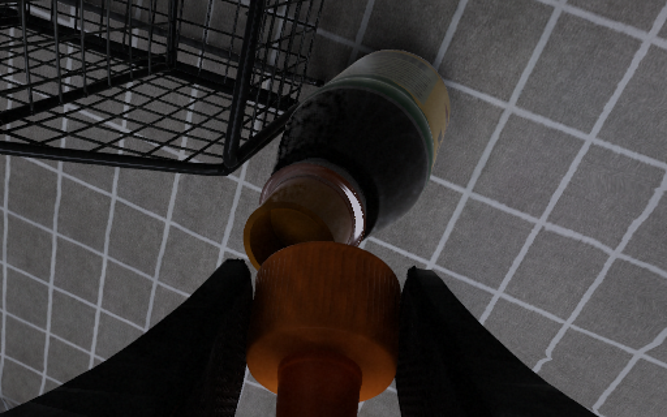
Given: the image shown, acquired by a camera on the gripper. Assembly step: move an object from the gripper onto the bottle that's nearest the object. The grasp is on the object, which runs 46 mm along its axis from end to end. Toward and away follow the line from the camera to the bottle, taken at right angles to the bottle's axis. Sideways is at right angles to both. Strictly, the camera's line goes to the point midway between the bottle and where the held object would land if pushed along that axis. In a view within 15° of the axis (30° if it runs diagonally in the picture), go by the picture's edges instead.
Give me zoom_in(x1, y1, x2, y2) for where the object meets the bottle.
zoom_in(120, 17, 520, 417)
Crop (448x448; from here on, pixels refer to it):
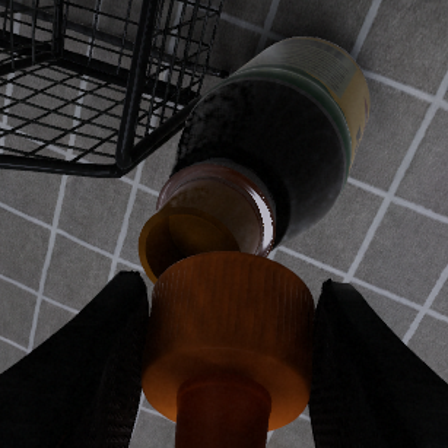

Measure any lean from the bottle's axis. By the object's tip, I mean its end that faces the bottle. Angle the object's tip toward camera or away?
away

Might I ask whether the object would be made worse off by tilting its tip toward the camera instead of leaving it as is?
Yes

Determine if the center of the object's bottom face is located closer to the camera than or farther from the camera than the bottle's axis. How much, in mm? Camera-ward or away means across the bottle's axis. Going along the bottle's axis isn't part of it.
7.6 mm closer

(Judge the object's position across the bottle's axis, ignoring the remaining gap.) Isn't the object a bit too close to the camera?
Yes

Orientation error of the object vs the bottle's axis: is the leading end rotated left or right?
Left

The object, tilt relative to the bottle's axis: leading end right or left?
Left
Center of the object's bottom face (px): (232, 305)
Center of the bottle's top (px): (189, 257)
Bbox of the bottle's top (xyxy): [137, 206, 242, 304]
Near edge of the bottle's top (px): (213, 216)
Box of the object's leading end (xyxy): [152, 249, 314, 352]
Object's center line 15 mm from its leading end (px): (226, 372)
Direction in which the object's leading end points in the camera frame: [0.07, -0.68, 0.73]
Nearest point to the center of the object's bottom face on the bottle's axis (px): (160, 296)
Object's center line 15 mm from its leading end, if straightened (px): (208, 351)
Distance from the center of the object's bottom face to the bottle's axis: 15.2 mm
